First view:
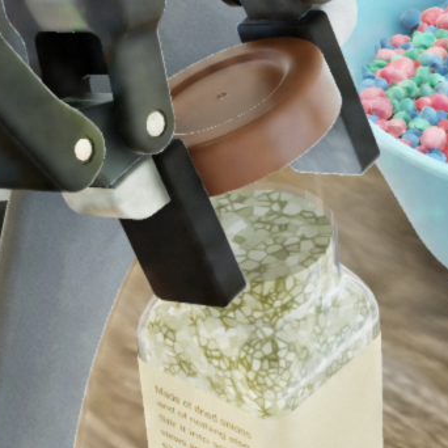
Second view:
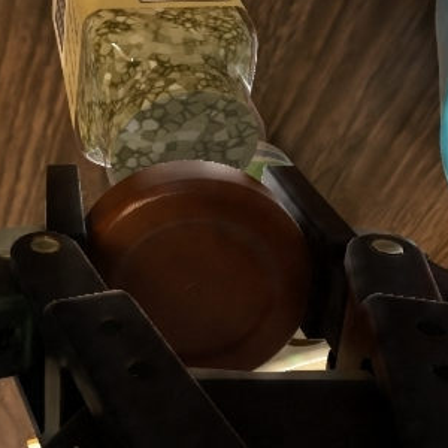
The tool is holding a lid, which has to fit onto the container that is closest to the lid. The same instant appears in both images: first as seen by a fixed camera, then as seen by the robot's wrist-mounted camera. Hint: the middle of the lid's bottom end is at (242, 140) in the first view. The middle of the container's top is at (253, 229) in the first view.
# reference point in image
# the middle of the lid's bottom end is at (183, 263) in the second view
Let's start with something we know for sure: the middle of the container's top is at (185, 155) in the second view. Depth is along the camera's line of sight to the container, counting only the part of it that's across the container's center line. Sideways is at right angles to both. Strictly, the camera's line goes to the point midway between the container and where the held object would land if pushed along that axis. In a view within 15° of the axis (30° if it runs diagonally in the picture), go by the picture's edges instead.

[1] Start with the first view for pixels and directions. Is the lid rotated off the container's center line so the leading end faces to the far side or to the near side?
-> Near side
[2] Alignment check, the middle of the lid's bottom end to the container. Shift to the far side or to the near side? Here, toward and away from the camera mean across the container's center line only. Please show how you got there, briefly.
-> The first view: leading end at (242, 140), container at (253, 229)
The second view: leading end at (183, 263), container at (185, 155)
Let g be the gap along the axis, d the offset away from the first view's camera, and s the offset to the right in the first view
s ≈ -1.0 mm
In the first view it looks 18.6 mm out along the axis: 0.81 g + 0.59 d = 18.6
In the second view it looks -7.8 mm across the axis (right is positive): 0.96 d + 0.28 s = -7.8
Solving: g = 28.7 mm, d = -7.8 mm
So: Far side
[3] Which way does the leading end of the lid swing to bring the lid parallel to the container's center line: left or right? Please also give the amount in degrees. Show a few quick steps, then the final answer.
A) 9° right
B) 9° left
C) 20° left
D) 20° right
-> Leading end at (242, 140)
10 mm back along its center line: (222, 99)
If it were straight, that would be at (239, 99)
The difference has a component of 16.7 px left
At about 4.92 px/mm, that's 16.7 / 4.92 = 3.4 mm
Its tail end leans asin(3.4 / 10) = 20° that way, so its leading end points right
So: C
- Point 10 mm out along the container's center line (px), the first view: (250, 192)
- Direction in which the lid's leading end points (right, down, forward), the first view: [0.40, 0.81, 0.42]
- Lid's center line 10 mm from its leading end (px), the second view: (192, 287)
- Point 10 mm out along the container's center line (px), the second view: (196, 184)
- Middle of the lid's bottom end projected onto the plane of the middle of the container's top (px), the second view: (154, 170)
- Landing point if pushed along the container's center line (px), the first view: (250, 251)
